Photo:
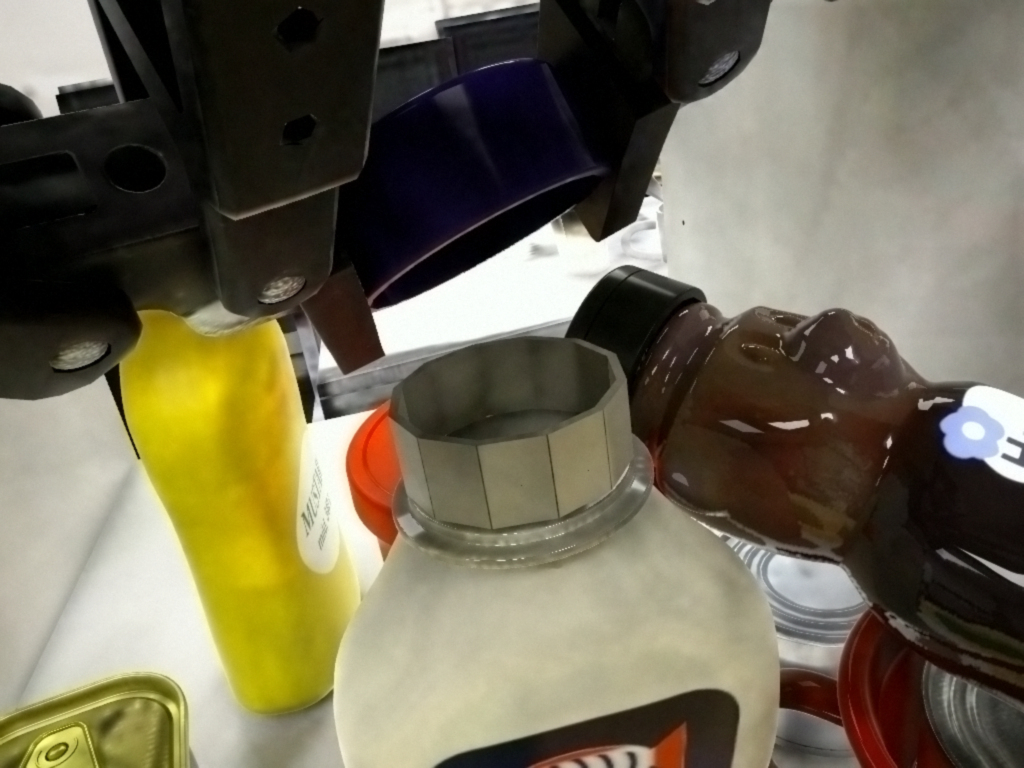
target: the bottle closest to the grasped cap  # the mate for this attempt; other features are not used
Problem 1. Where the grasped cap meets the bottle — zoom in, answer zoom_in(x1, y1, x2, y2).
zoom_in(260, 70, 770, 580)
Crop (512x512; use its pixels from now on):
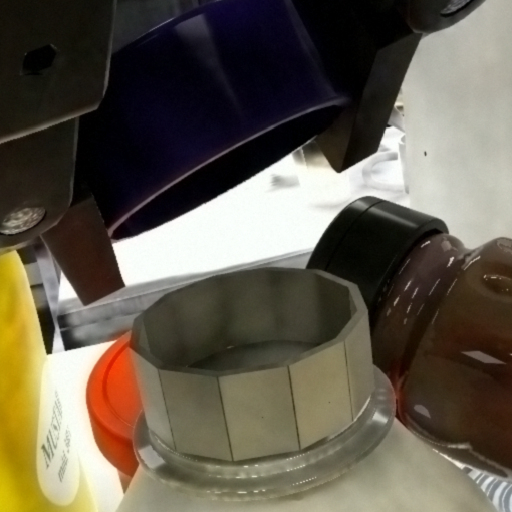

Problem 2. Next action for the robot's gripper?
Swing the grasped cap's top 19 deg to the right and 23 deg toward the viewer, pivoting on its leading end. Shift the grasped cap 3.5 mm toward the viewer. Then slide it straight on.
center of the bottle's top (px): (246, 314)
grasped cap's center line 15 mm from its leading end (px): (176, 82)
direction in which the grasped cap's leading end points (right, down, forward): [0.48, 0.88, 0.04]
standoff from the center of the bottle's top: 19.7 mm
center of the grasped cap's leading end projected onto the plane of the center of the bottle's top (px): (248, 304)
